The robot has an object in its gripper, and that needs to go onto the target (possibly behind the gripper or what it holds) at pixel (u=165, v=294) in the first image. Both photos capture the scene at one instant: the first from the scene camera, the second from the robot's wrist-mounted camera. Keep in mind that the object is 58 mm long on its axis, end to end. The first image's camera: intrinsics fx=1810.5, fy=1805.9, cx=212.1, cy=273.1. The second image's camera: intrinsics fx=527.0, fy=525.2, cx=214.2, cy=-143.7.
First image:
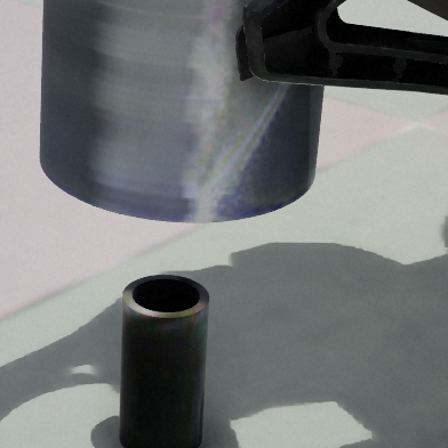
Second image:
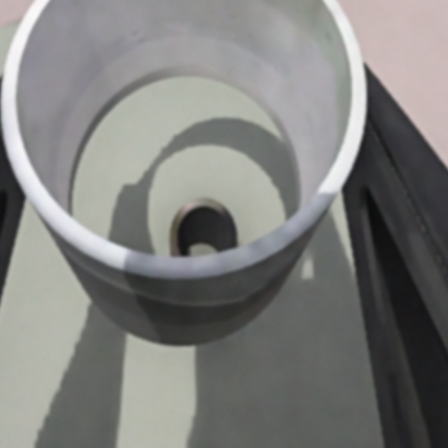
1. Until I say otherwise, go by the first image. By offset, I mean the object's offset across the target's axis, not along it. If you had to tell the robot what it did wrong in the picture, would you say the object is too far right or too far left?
I'd say it's too far right.
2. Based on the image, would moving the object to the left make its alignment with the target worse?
No
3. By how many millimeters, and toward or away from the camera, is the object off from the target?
4.6 mm toward the camera.
